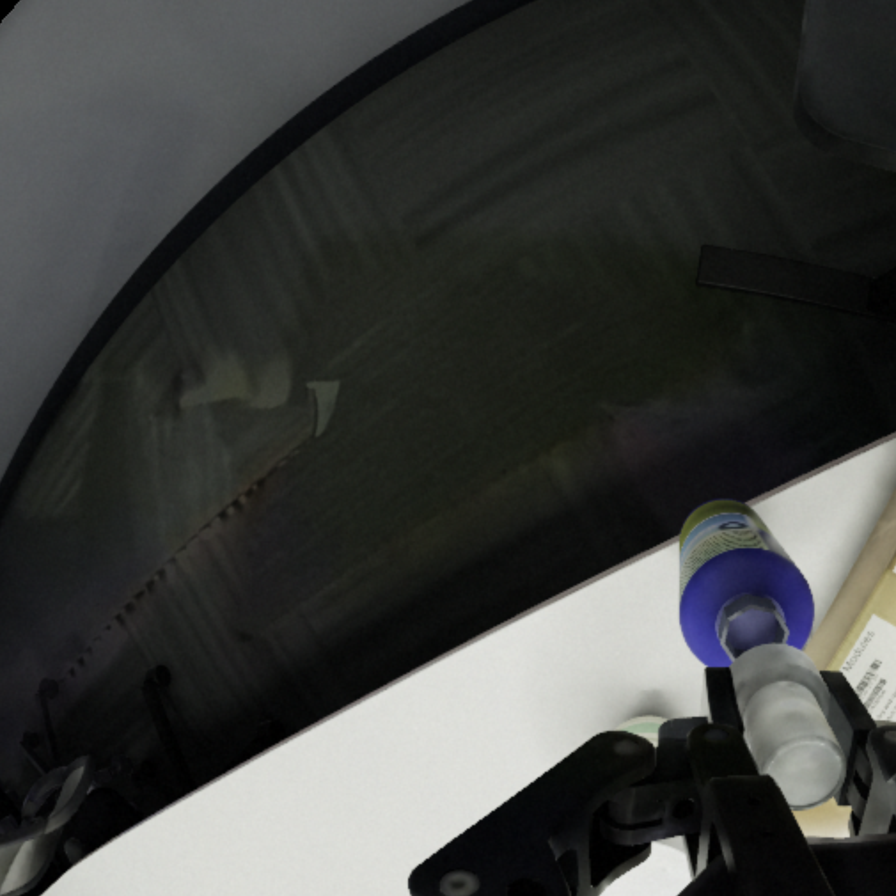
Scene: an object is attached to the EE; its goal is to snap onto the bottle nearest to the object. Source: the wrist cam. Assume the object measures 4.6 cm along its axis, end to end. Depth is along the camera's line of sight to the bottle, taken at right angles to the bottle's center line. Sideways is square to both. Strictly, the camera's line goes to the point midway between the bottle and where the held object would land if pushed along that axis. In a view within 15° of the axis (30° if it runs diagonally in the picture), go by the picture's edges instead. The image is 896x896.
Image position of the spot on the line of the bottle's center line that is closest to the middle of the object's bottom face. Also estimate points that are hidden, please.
(770, 683)

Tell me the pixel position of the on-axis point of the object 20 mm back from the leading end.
(784, 722)

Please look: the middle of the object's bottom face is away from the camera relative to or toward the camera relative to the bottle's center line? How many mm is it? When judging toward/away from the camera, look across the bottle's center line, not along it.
Away, 2.5 mm

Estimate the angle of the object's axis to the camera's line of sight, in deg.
26°

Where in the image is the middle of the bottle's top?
(755, 637)

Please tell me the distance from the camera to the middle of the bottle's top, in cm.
20.4 cm

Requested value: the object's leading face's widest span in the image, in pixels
102 px

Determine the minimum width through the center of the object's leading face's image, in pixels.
91 px

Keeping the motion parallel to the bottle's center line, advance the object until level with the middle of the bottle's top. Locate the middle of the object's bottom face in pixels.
(755, 644)

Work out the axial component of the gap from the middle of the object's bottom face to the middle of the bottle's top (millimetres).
35.3 mm

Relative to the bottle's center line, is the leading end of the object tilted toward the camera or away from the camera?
Away

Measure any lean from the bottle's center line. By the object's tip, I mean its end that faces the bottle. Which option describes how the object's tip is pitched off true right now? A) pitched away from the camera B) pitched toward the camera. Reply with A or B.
A

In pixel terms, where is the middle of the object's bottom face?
(771, 691)
